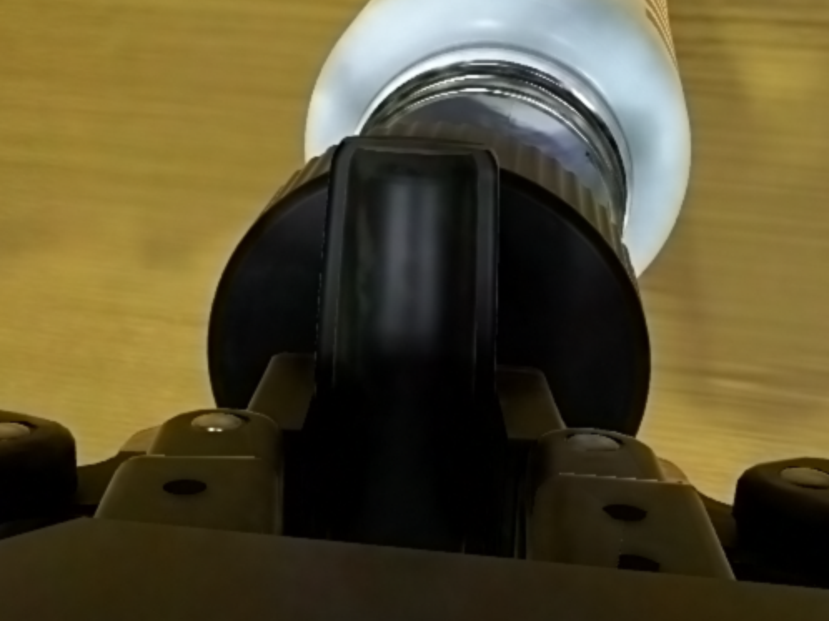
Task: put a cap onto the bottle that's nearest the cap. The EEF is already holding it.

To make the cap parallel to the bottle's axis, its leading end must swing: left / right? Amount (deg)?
right, 2°

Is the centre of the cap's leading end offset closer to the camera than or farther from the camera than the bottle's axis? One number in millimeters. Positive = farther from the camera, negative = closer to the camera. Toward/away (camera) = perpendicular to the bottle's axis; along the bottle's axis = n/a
-3

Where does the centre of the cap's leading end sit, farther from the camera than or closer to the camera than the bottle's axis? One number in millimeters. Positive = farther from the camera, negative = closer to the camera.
-3

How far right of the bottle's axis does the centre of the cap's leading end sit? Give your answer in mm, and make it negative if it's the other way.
-3

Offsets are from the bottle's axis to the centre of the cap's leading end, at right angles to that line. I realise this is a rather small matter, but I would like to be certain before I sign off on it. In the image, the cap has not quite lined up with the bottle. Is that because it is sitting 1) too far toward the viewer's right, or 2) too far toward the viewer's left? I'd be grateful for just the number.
2

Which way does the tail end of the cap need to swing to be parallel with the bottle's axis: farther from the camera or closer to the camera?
farther

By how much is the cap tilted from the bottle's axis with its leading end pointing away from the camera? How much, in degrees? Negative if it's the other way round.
5

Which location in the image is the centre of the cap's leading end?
(434, 317)

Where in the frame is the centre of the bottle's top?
(477, 223)

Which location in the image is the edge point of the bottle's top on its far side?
(441, 342)

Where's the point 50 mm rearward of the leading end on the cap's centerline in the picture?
(406, 462)

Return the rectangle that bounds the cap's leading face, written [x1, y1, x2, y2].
[239, 120, 637, 490]

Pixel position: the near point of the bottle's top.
(517, 90)

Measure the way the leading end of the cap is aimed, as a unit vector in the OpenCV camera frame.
[0.11, -0.38, 0.92]

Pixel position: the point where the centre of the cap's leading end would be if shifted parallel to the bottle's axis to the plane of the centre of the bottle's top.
(468, 208)
